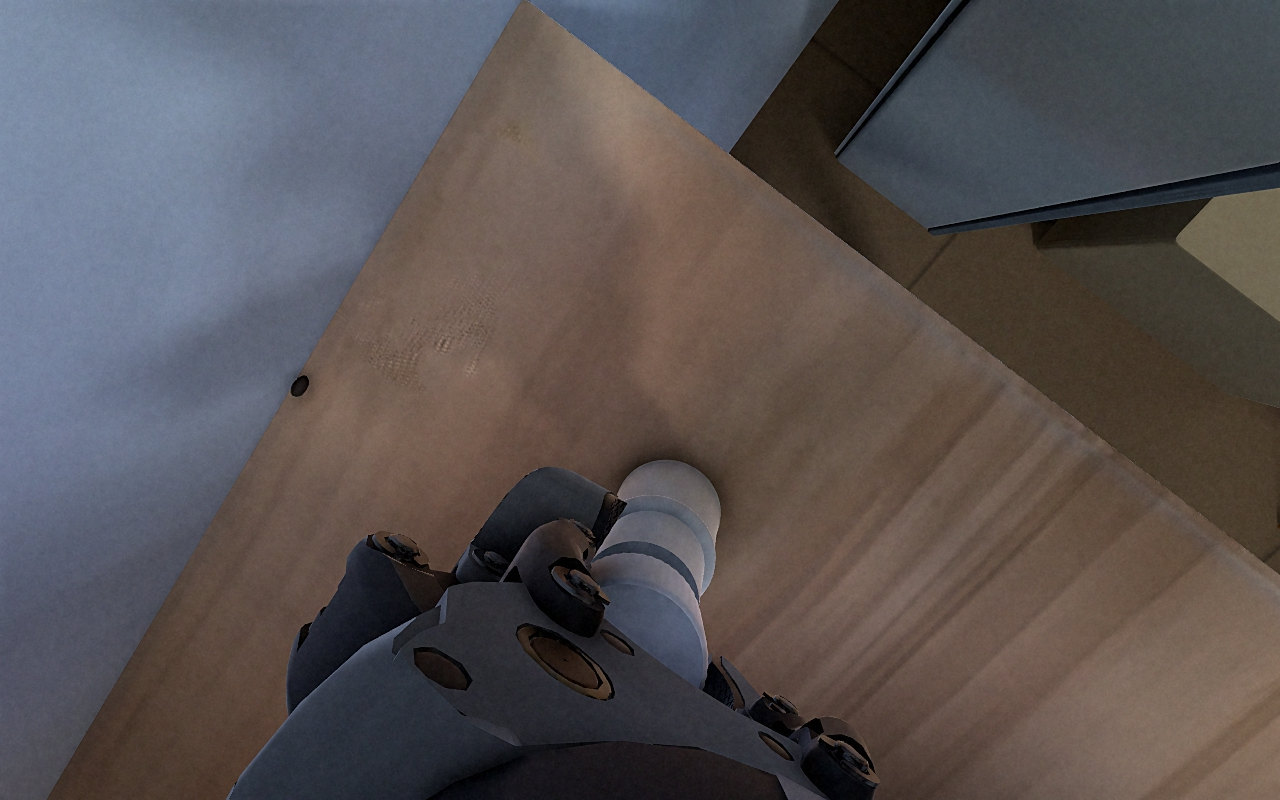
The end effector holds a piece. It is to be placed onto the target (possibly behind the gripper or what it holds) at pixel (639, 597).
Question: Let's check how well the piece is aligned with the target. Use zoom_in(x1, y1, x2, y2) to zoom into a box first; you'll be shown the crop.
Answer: zoom_in(540, 460, 770, 690)
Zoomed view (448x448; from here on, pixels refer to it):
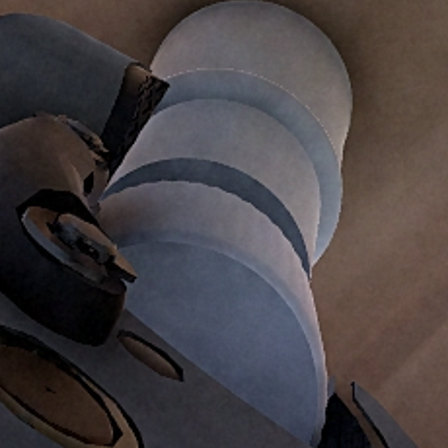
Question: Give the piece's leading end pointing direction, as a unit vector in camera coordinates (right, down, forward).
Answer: [0.02, -0.01, 1.00]
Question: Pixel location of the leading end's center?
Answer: (173, 320)
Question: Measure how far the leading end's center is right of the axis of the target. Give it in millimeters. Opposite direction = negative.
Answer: 0
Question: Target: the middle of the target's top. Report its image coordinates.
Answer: (192, 267)
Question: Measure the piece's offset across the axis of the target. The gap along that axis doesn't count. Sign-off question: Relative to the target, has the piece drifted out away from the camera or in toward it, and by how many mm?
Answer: Out away from the camera, 2 mm
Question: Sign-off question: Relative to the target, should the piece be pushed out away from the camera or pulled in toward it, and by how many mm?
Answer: In toward the camera, 2 mm
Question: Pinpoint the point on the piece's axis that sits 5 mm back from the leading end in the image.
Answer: (172, 334)
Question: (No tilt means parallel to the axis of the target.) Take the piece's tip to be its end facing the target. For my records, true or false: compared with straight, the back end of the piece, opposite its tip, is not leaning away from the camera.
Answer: True
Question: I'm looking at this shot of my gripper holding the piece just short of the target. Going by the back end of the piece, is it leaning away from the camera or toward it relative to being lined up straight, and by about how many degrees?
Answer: Toward the camera, 12.7°
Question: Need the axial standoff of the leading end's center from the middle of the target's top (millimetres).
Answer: 11
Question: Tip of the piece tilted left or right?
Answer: Left
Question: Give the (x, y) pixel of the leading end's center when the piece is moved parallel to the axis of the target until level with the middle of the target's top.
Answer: (186, 281)
